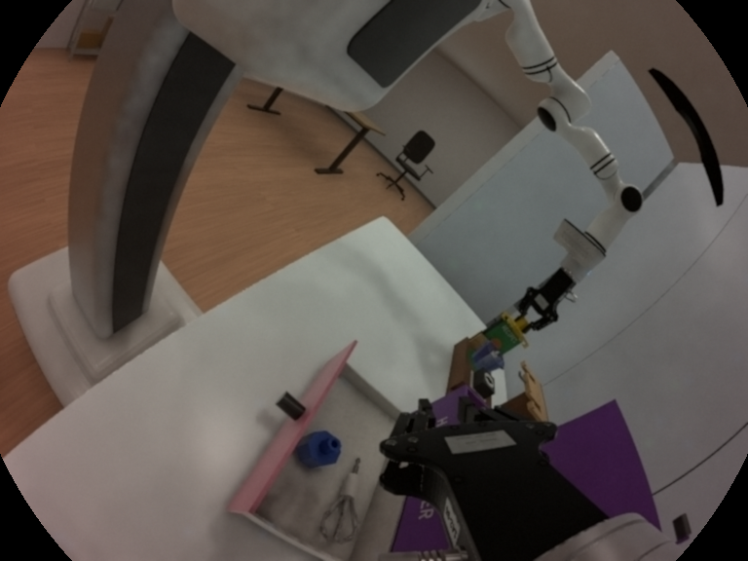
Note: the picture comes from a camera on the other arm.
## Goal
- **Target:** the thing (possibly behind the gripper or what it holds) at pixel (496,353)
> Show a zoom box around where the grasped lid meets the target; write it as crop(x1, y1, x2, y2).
crop(450, 290, 550, 390)
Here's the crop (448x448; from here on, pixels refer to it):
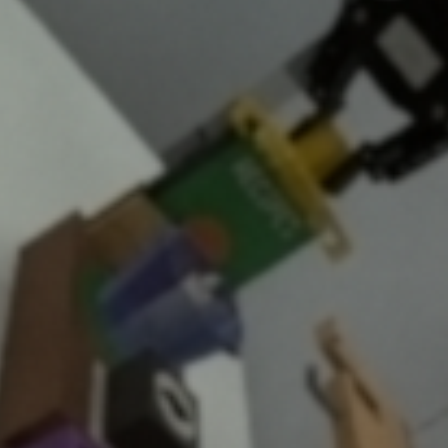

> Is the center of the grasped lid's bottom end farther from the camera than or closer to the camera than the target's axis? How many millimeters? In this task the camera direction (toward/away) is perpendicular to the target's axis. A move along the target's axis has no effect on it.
Can't tell exactly from this view: probably between 26.0 mm closer and 5.0 mm farther. I'd look again from closer, or from another side.

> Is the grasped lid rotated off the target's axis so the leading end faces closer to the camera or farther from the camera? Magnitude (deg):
15° closer

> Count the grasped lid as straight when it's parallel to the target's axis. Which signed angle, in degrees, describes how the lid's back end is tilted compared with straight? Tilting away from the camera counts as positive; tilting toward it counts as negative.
+15°
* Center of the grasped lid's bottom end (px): [280, 188]
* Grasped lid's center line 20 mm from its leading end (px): [315, 162]
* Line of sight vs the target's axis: 74°
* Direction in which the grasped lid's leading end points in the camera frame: [-0.78, 0.58, 0.23]
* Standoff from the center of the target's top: 55.9 mm
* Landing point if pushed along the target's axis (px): [184, 253]
